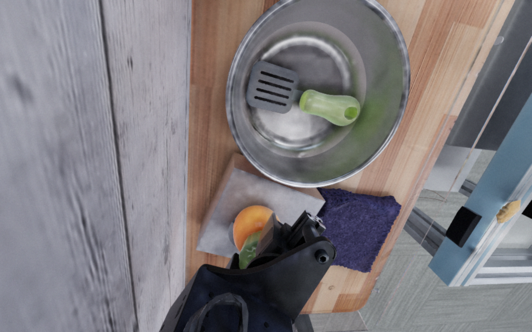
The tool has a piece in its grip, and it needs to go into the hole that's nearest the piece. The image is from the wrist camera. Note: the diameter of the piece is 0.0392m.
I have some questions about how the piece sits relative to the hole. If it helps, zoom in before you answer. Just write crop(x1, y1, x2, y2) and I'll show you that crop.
crop(190, 160, 310, 280)
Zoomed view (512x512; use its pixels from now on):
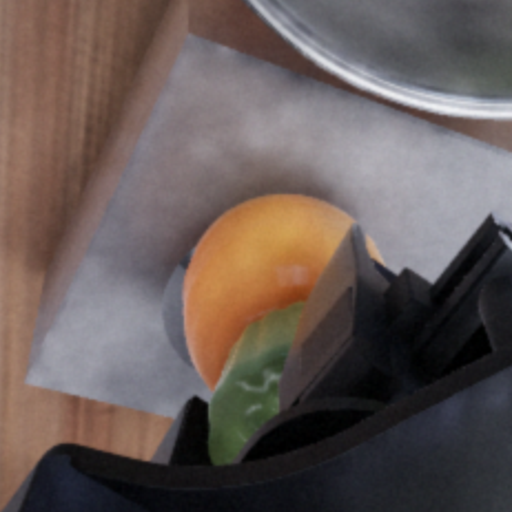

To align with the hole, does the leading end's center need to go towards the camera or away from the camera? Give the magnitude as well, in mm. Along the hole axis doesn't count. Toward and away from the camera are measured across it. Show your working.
Leading end at [282, 274], hole at [271, 306]
Gap along the axis ≈ 1.9 mm
Pushed straight in, it lands at [281, 267]
Its miss has a component of 36.8 px towards the camera
Scale that way ≈ 3.91 px/mm
Offset = 36.8 / 3.91 = 9.4 mm
=> 9.4 mm away

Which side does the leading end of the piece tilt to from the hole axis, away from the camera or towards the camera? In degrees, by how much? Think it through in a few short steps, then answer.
Leading end at [282, 274]
20 mm back along its center line: [293, 334]
If it were straight, that would be at [294, 347]
The difference has a component of 11.4 px towards the camera
At about 4.29 px/mm, that's 11.4 / 4.29 = 2.7 mm
Its back end leans asin(2.7 / 20) = 8° that way, so its leading end points away from the camera
=> 8 degrees away

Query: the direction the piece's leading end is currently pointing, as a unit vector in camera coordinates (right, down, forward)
[-0.14, -0.29, 0.95]
